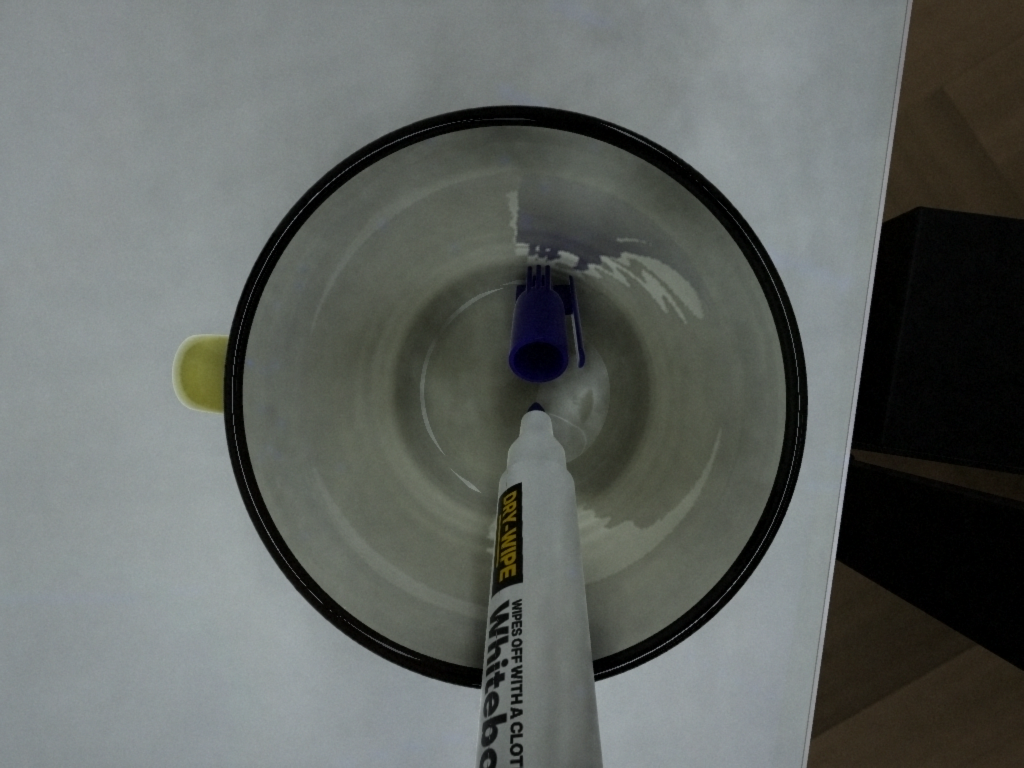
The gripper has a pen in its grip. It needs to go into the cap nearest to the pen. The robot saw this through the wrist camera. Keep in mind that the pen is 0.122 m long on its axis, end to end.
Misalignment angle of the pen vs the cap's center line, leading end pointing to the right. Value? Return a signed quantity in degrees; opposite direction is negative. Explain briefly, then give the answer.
Leading end at (536, 404)
50 mm back along its center line: (537, 586)
If it were straight, that would be at (532, 614)
The difference has a component of 4.7 px to the right
At about 6.05 px/mm, that's 4.7 / 6.05 = 0.8 mm
Its tail end leans asin(0.8 / 50) = 1° that way, so its leading end points to the left
=> -1

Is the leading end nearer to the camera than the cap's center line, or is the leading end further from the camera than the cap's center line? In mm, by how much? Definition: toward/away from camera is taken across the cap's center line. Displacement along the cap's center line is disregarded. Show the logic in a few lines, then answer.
Leading end at (536, 404), cap at (538, 361)
Gap along the axis ≈ 10.7 mm
Pushed straight in, it lands at (536, 375)
Its miss has a component of 14.3 px further from the camera
Scale that way ≈ 2.8 px/mm
Offset = 14.3 / 2.8 = 5.1 mm
=> 5.1 mm further

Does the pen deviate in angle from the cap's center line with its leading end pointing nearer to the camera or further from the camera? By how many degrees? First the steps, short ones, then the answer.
If it were straight, the pen would be seen about 46° from end-on
It's seen about 35° from end-on
Its tail end leans 46 - 35 = 11° nearer to the camera, so its leading end points further from the camera
=> 11 degrees further

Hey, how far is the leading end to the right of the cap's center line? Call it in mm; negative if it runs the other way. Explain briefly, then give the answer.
Leading end at (536, 404), cap at (538, 361)
Gap along the axis ≈ 10.7 mm
Pushed straight in, it lands at (536, 375)
Its miss has a component of 1.7 px to the left
Scale that way ≈ 3.75 px/mm
Offset = 1.7 / 3.75 = 0.5 mm
=> -0.5

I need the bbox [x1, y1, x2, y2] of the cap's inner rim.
[513, 341, 563, 379]

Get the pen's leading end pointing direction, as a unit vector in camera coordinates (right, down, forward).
[0.04, -0.54, 0.84]

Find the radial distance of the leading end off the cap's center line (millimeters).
5.1
